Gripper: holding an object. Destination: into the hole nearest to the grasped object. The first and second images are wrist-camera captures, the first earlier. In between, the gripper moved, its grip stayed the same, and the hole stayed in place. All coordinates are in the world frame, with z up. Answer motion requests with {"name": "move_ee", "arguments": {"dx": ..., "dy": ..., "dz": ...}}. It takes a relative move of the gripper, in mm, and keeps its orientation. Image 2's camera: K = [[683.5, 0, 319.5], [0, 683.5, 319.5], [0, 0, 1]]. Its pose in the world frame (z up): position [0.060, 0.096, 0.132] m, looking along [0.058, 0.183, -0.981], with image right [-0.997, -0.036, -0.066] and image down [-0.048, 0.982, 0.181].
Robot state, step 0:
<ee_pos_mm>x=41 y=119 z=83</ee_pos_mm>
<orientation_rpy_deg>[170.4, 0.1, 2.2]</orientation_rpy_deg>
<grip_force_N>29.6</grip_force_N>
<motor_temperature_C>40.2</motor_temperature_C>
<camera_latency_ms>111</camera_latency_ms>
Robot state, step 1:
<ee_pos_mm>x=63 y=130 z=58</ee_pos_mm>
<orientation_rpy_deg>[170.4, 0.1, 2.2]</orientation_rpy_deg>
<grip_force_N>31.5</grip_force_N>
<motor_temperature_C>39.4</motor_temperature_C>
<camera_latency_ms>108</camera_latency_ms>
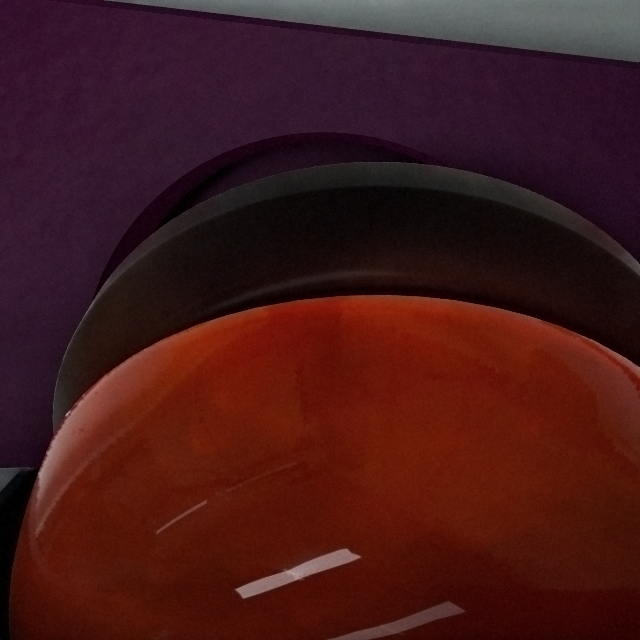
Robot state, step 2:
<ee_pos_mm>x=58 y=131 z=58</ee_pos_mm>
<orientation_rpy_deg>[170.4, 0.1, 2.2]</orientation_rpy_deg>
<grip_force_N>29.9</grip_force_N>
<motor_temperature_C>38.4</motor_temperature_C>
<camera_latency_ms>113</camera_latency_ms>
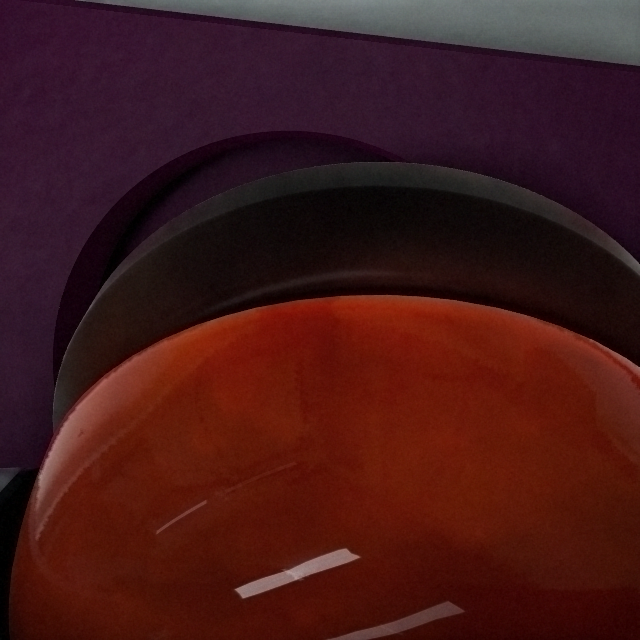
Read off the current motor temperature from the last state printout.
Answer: 38.4 C

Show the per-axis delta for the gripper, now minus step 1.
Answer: x=-5 y=1 z=0
